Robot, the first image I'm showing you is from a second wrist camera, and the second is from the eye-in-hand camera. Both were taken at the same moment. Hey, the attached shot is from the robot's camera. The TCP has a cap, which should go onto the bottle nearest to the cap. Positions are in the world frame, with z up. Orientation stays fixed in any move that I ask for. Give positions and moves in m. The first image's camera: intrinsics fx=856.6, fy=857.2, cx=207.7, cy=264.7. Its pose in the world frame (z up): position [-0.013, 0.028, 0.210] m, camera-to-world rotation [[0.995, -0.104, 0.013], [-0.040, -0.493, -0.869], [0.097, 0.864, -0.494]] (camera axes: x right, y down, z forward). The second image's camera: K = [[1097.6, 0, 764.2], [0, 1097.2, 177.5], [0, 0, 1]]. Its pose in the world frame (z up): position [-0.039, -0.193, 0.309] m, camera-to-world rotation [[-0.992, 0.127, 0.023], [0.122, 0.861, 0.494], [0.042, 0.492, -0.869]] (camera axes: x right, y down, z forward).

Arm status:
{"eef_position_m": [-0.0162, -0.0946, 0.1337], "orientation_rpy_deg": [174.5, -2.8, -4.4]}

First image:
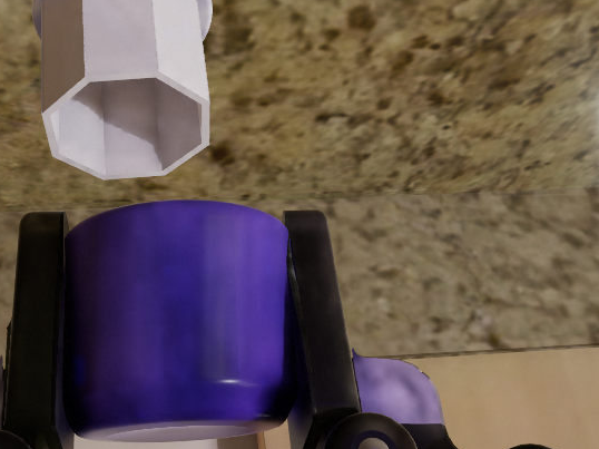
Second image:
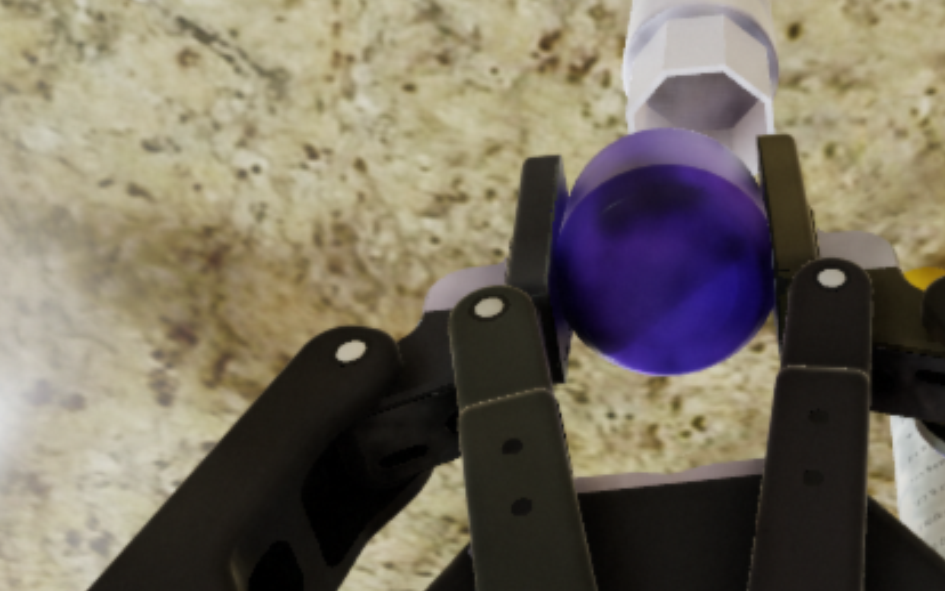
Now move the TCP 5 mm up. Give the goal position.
[-0.0162, -0.0946, 0.1387]
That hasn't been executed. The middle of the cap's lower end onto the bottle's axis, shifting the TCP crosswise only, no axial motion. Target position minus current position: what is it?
[-0.0069, -0.0040, 0.0000]
